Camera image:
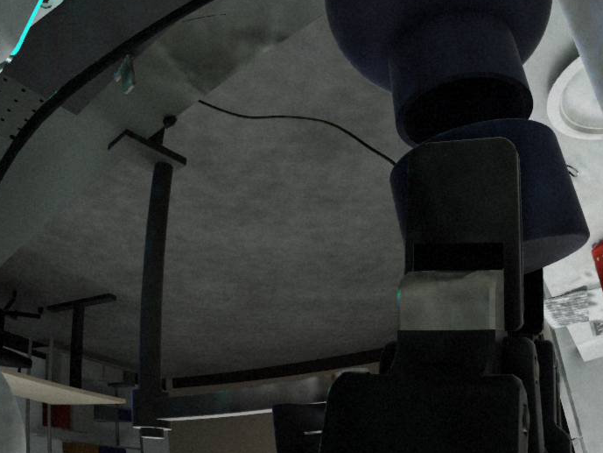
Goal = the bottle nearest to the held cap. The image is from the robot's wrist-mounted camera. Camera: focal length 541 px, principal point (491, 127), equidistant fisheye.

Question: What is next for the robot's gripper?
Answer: Swing the held cap's back end 3 degrees left and 8 degrees to the near side, pivoting on its leading end. Then slide it straight on.

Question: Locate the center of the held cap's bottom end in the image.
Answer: (473, 160)

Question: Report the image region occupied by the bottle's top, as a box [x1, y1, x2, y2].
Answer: [395, 71, 533, 155]

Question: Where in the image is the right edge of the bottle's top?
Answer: (534, 102)

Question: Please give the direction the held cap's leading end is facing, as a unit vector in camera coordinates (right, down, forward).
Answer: [-0.27, -0.87, 0.42]

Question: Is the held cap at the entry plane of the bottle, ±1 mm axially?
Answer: No

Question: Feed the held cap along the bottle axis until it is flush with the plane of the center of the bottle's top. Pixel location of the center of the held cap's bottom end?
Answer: (463, 117)
